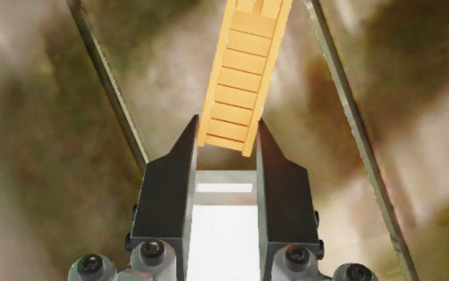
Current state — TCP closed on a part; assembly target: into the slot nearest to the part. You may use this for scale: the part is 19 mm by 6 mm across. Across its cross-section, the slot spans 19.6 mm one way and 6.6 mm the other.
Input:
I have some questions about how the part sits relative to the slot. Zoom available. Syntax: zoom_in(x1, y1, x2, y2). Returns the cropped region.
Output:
zoom_in(60, 0, 340, 280)
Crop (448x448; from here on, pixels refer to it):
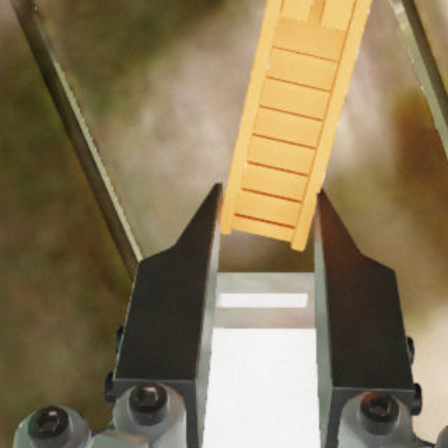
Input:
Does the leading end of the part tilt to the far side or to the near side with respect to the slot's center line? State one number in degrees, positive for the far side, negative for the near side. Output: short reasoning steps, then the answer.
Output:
If it were straight, the part would be seen about 69° from end-on
It's seen about 66° from end-on
Its rear end leans 69 - 66 = 3° to the near side, so its leading end points to the far side
Answer: 3
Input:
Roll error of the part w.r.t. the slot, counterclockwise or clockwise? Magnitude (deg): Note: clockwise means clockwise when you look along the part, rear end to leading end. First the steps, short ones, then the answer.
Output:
Across its leading end, its midline runs from (217, 227) to (303, 246)
Matched to the slot, that would run from (217, 226) to (303, 248)
So it's rolled about 4° counterclockwise
Answer: counterclockwise, 4°
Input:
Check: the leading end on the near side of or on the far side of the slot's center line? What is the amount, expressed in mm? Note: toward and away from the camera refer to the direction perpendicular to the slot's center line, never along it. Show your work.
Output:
Leading end at (260, 237), slot at (262, 300)
Gap along the axis ≈ 13.9 mm
Pushed straight in, it lands at (263, 295)
Its miss has a component of 4.1 px to the far side
Scale that way ≈ 2.0 px/mm
Offset = 4.1 / 2.0 = 2.0 mm
Answer: far side, 2.0 mm
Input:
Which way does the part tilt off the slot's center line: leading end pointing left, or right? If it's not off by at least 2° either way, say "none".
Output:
left
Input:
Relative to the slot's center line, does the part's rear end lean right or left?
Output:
right
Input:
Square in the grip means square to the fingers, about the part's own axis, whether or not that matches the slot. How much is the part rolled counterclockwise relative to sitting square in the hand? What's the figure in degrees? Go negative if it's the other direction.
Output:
-1
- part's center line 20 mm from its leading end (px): (281, 150)
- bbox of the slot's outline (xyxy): [215, 293, 308, 307]
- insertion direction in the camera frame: [0.05, 0.94, 0.35]
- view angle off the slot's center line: 64°
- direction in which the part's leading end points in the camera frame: [-0.22, 0.89, 0.40]
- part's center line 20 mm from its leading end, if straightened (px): (255, 146)
